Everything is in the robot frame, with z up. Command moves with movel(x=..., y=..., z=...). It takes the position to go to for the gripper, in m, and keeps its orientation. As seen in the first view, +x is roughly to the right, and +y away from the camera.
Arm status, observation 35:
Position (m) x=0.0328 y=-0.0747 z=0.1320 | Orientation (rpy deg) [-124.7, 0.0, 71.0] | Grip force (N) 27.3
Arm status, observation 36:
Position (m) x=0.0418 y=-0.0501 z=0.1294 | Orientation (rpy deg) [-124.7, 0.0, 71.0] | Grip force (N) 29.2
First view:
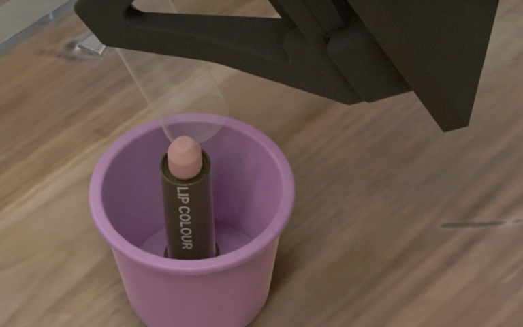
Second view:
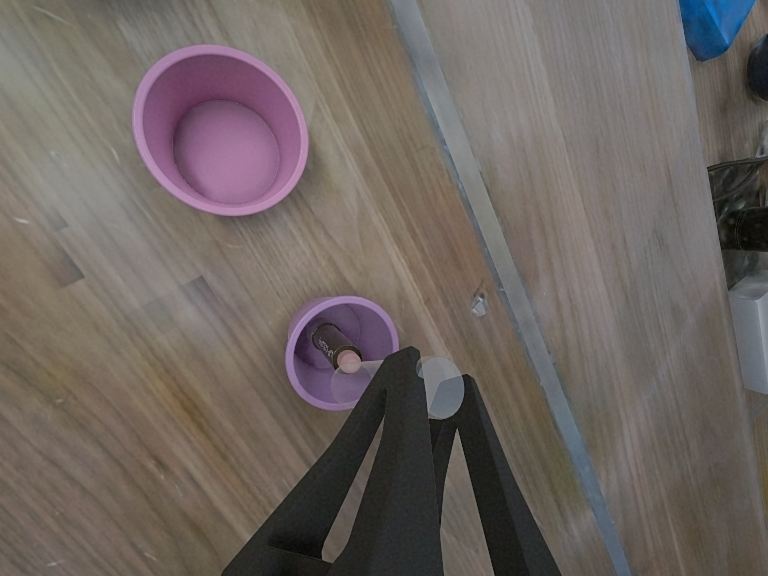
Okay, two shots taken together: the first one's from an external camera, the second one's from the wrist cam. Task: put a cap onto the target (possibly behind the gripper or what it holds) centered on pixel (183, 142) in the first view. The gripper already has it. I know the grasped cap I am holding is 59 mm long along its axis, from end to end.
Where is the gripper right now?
x=0.0418 y=-0.0501 z=0.1294

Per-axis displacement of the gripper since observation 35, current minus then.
x=0.0090 y=0.0246 z=-0.0026

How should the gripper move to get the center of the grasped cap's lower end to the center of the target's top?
movel(x=0.0373, y=-0.0463, z=0.1162)
